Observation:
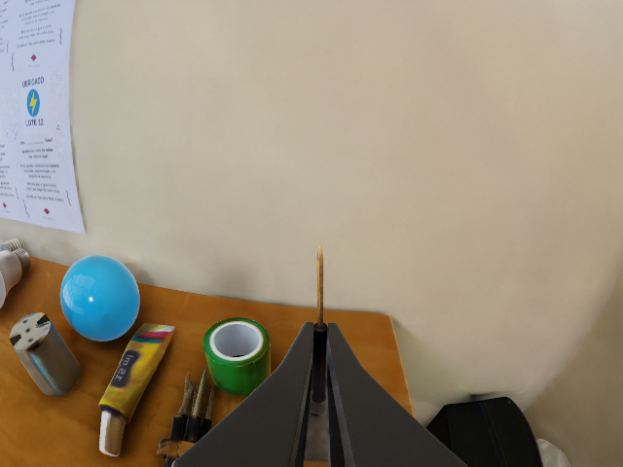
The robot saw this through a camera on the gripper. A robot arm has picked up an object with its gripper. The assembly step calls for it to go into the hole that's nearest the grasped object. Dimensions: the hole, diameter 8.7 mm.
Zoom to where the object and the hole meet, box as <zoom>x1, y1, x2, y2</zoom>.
<zoom>260, 350, 360, 450</zoom>
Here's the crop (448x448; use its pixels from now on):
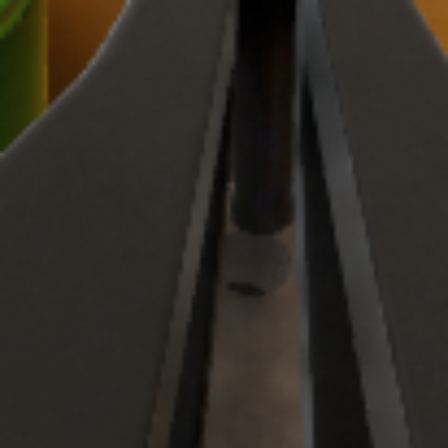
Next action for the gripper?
Tilt the object's back end 6° right and 4° closer to the camera, pivoting on its lower end. Move the object 2.6 mm closer to the camera. Then guide it straight in.
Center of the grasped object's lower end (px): (262, 212)
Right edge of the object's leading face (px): (296, 216)
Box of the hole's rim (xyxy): [211, 229, 291, 296]
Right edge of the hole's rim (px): (292, 269)
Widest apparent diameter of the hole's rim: 81 px
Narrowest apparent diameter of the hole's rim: 66 px
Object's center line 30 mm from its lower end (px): (266, 25)
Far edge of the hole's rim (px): (258, 229)
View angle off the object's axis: 35°
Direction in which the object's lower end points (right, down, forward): [0.00, 0.93, 0.37]
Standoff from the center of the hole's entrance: 7.0 mm
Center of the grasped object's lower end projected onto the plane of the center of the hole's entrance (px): (255, 243)
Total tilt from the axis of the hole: 7°
